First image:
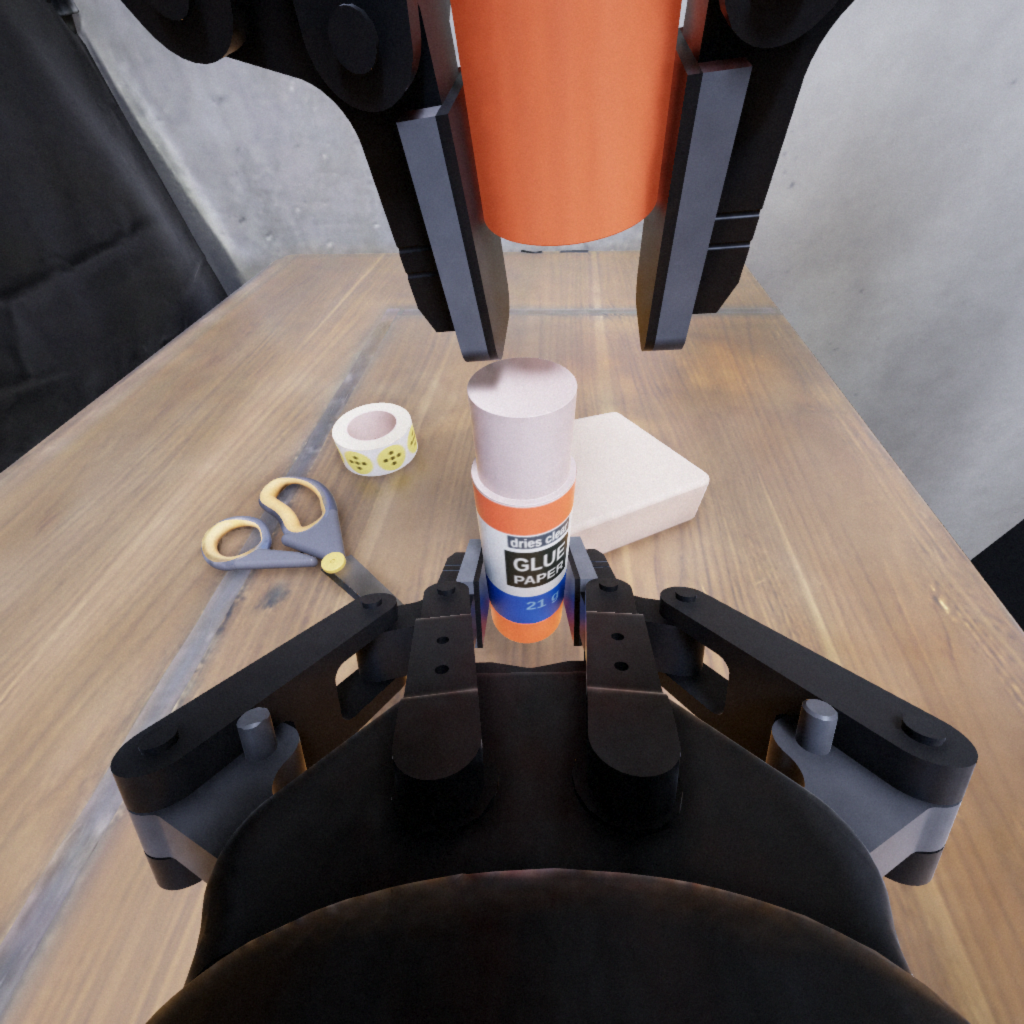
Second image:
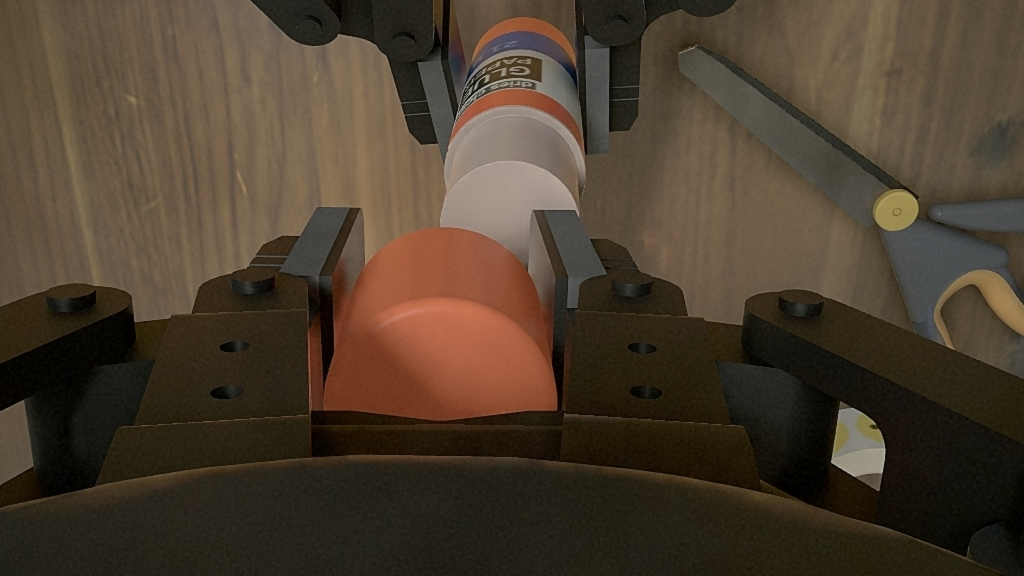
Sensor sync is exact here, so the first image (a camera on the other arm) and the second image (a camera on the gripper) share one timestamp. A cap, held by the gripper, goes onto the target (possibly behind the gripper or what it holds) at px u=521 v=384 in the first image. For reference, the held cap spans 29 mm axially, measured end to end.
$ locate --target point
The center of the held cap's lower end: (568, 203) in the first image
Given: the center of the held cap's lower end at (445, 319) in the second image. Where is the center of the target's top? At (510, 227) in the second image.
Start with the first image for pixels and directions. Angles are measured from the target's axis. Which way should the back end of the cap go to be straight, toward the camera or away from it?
Away from the camera, by 8.2°.

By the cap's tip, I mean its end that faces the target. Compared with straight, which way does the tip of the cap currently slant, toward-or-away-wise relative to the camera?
Away from the camera

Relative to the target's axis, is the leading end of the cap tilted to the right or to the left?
right

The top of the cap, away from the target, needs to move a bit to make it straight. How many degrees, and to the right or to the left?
4.9° to the right

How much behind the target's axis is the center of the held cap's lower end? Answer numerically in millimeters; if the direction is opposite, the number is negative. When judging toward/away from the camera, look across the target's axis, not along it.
-1

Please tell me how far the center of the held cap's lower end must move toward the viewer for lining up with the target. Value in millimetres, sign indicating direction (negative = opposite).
-1

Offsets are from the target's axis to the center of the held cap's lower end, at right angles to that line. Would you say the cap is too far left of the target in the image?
No

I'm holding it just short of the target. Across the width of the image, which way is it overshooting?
To the right.
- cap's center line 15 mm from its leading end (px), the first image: (565, 71)
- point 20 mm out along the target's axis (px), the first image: (519, 286)
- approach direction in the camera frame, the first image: [0.04, 0.67, 0.74]
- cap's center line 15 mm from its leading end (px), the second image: (443, 362)
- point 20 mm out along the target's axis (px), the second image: (505, 281)
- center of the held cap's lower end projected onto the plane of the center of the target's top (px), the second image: (463, 224)
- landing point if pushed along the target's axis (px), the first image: (558, 385)
